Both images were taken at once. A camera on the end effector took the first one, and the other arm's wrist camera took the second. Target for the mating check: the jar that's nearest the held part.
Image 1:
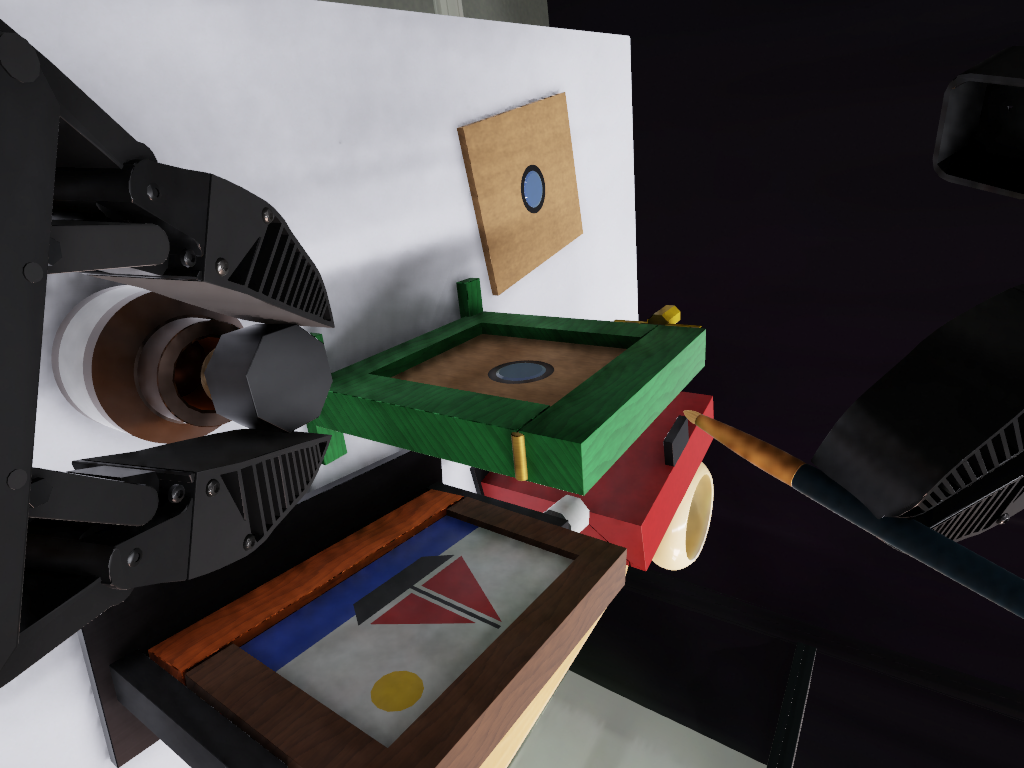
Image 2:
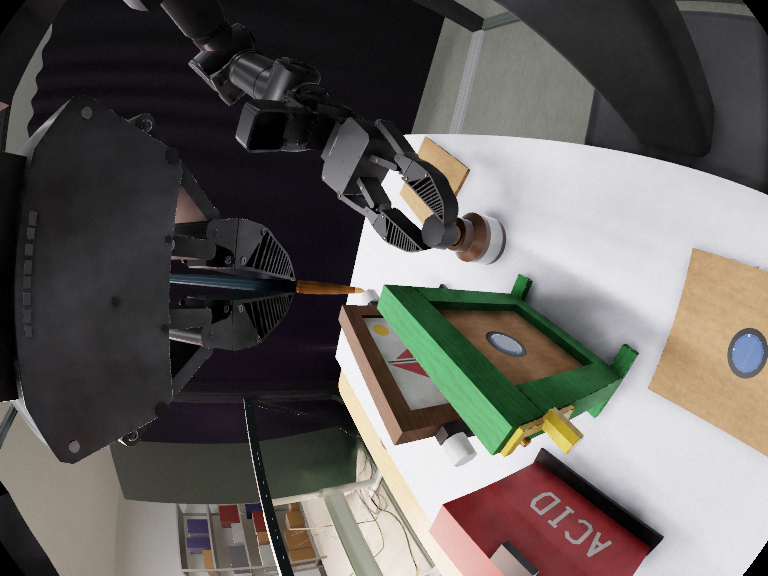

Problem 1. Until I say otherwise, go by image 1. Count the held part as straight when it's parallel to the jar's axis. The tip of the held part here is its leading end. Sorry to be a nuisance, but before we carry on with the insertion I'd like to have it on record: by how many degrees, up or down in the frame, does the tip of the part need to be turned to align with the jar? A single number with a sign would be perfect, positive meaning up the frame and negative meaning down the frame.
+6°

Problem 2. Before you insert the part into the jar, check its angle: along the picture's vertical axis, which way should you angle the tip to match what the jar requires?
Up

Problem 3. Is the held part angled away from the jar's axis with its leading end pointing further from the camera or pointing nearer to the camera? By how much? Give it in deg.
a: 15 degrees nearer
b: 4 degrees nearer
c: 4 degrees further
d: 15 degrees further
b

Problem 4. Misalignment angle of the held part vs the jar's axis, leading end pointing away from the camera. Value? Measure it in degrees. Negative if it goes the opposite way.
-4

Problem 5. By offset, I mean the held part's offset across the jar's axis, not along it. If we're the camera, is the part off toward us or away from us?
away from us
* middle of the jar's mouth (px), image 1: [213, 374]
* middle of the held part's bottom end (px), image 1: [228, 374]
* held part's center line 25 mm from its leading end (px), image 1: [283, 377]
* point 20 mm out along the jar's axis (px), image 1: [251, 382]
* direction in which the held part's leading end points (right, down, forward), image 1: [-0.88, -0.04, 0.46]
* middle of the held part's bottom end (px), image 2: [453, 235]
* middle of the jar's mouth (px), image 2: [454, 233]
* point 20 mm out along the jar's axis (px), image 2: [438, 230]
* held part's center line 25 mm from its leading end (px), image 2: [435, 231]
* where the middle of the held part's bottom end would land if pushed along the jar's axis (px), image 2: [455, 235]
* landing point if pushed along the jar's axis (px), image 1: [223, 373]
